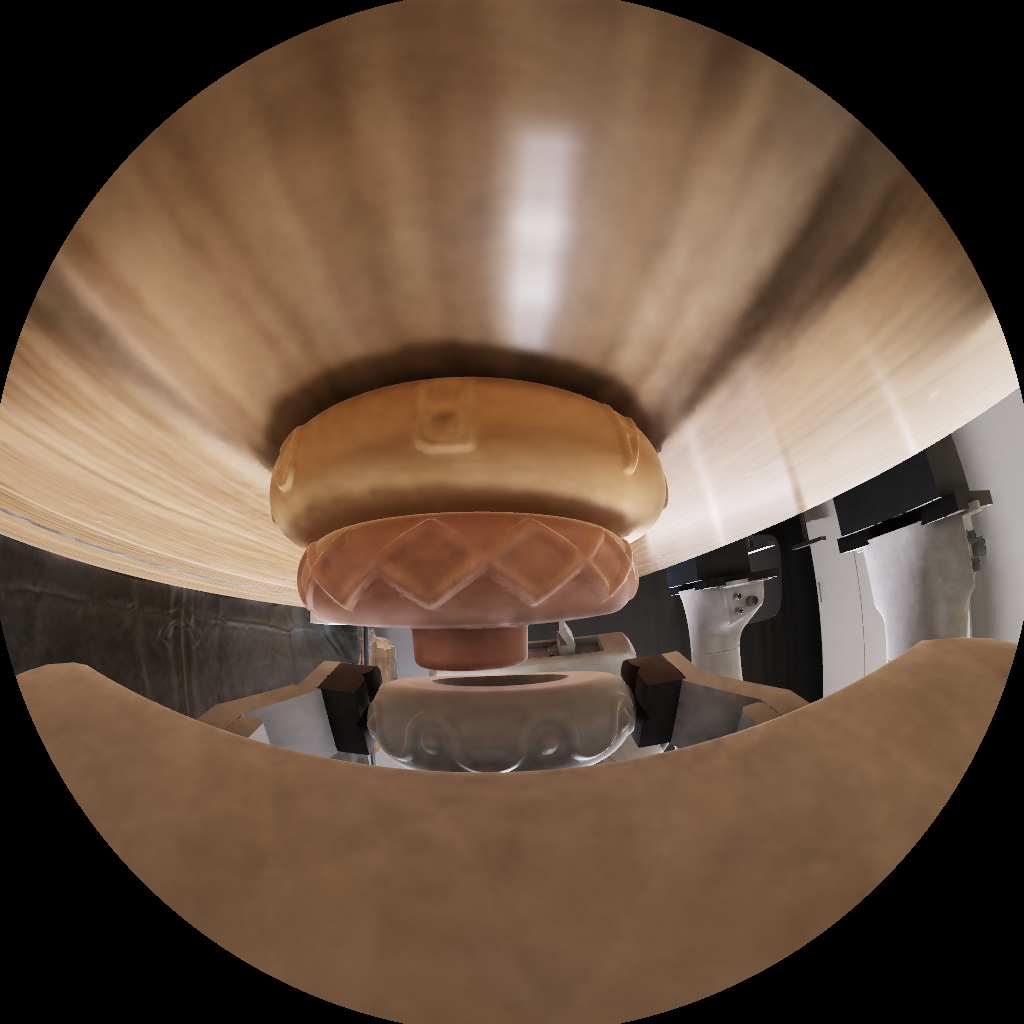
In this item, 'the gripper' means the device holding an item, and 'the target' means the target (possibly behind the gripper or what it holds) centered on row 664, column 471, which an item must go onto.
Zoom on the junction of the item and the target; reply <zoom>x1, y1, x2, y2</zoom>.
<zoom>350, 510, 700, 860</zoom>
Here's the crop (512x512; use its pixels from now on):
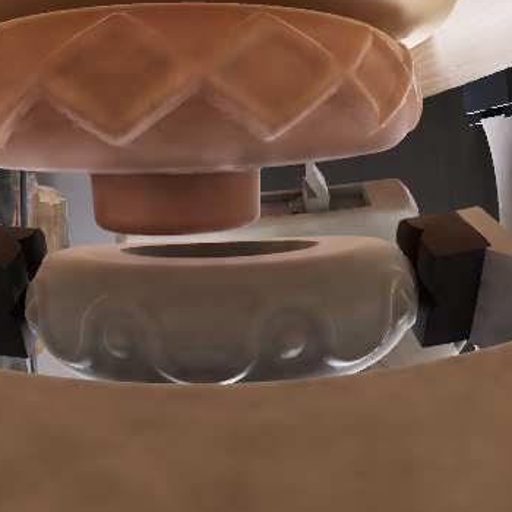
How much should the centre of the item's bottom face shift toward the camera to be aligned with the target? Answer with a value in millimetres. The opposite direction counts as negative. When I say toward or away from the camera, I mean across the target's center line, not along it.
2.6
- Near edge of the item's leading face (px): (230, 266)
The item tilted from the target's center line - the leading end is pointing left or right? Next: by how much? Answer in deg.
Right, 1 degree
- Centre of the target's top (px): (178, 226)
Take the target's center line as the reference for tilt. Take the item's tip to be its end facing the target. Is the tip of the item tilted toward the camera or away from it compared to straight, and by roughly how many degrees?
Away from the camera, 5°
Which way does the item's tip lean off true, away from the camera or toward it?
Away
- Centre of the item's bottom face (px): (220, 248)
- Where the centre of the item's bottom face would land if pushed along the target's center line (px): (218, 222)
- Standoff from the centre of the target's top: 4.4 mm
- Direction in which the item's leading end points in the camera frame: [-0.05, -0.93, 0.38]
